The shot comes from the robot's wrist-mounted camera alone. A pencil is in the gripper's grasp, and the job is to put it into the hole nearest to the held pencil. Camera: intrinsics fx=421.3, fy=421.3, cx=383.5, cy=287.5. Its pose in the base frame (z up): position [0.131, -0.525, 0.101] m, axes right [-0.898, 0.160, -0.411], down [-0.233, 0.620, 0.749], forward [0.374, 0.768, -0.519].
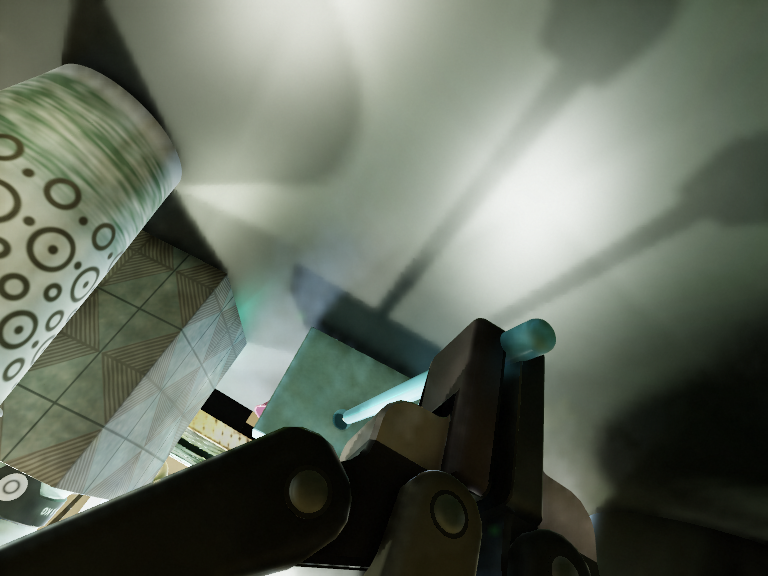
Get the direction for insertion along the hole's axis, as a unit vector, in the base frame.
[0.47, 0.88, 0.00]

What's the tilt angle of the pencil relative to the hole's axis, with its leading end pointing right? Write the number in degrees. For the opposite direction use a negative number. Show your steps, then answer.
Leading end at (343, 419)
50 mm back along its center line: (367, 409)
If it were straight, that would be at (366, 400)
The difference has a component of 1.6 px right
At about 2.16 px/mm, that's 1.6 / 2.16 = 0.7 mm
Its tail end leans asin(0.7 / 50) = 1° that way, so its leading end points left
So: -1

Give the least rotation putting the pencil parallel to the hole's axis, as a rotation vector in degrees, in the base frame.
[3, -2, 3]

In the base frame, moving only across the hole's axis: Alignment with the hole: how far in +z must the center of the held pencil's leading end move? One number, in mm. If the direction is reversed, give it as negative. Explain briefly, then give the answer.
Move right ≈ -0.5 mm, along [-0.80, 0.43, -0.43]
Move down in the image ≈ -0.2 mm, along [-0.38, 0.20, 0.90]
z: -0.5 × -0.43 + -0.2 × 0.9 = 0.0 mm
So: 0.0

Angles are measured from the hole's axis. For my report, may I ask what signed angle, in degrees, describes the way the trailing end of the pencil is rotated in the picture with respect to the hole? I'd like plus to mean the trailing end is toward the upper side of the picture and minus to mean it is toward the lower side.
-4°

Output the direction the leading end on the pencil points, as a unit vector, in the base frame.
[0.51, 0.86, -0.06]

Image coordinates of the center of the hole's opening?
(342, 419)

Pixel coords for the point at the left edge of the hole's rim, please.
(332, 418)

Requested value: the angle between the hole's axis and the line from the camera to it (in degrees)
15 degrees

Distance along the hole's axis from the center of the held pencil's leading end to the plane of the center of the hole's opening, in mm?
Hard to tell from nearly end-on: about 0 to 23 mm. A side view would help.

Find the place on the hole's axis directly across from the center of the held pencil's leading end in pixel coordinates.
(342, 418)

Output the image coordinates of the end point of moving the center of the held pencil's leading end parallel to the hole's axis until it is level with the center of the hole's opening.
(343, 419)
